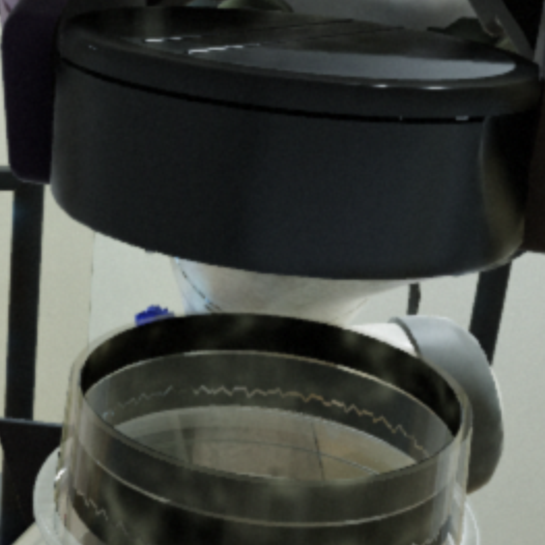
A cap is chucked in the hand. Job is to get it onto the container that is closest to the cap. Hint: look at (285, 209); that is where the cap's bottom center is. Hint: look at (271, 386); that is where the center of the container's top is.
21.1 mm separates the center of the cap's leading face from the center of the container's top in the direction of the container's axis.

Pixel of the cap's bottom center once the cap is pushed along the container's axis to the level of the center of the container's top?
(266, 373)
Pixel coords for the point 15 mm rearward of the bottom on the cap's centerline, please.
(300, 80)
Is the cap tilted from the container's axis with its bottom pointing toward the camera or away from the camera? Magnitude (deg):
Toward, 4°
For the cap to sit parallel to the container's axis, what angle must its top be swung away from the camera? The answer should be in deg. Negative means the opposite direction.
-4
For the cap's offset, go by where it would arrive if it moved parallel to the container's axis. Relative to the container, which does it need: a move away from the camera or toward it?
toward
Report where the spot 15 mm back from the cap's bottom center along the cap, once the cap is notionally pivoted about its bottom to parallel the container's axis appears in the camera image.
(300, 82)
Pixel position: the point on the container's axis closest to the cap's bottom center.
(290, 220)
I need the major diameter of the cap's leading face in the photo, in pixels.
472 px
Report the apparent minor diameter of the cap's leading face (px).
117 px
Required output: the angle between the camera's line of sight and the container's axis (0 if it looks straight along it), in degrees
65°
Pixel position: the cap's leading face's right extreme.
(520, 235)
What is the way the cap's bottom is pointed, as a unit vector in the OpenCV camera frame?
[-0.09, 0.93, 0.36]
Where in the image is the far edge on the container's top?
(279, 310)
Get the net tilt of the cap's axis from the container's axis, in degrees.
4°
